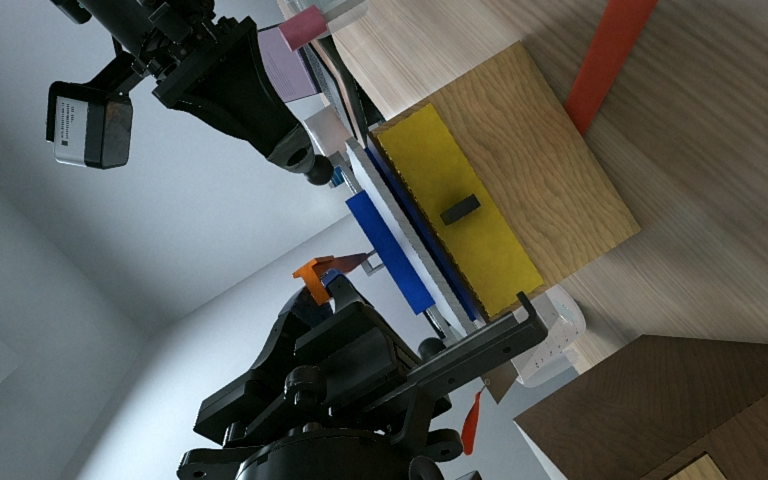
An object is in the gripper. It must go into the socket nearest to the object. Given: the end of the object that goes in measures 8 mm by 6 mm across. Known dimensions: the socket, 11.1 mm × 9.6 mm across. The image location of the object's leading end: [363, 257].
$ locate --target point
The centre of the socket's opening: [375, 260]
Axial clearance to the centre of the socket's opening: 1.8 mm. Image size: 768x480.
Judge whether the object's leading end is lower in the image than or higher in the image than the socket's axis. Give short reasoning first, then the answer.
Leading end at [363, 257], socket at [375, 260]
Gap along the axis ≈ 1.8 mm
Pushed straight in, it lands at [363, 257]
Its miss has a component of 2.5 px toward the top of the picture
Scale that way ≈ 1.27 px/mm
Offset = 2.5 / 1.27 = 2.0 mm
Answer: Higher
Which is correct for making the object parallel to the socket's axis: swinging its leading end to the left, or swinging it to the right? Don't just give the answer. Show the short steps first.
Leading end at [363, 257]
50 mm back along its center line: [341, 262]
If it were straight, that would be at [360, 259]
The difference has a component of 19.5 px to the left
At about 1.53 px/mm, that's 19.5 / 1.53 = 12.7 mm
Its rear end leans asin(12.7 / 50) = 15° that way, so its leading end points to the right
Answer: Left
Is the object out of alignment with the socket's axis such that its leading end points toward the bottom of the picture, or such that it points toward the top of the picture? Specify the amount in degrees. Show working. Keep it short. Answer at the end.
Leading end at [363, 257]
50 mm back along its center line: [341, 262]
If it were straight, that would be at [360, 259]
The difference has a component of 3.5 px toward the bottom of the picture
At about 1.53 px/mm, that's 3.5 / 1.53 = 2.3 mm
Its rear end leans asin(2.3 / 50) = 3° that way, so its leading end points toward the top of the picture
Answer: 3° up
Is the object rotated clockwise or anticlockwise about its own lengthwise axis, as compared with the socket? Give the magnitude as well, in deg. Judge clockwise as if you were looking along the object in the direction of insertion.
1° anticlockwise
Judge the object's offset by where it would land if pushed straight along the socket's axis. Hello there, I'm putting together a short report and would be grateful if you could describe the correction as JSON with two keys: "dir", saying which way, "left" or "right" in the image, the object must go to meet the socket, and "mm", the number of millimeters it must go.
{"dir": "right", "mm": 9.8}
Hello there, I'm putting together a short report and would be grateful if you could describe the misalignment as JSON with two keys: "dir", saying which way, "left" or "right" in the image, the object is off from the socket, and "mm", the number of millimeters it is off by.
{"dir": "left", "mm": 9.8}
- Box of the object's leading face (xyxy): [357, 252, 369, 263]
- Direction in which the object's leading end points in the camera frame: [0.24, -0.02, 0.97]
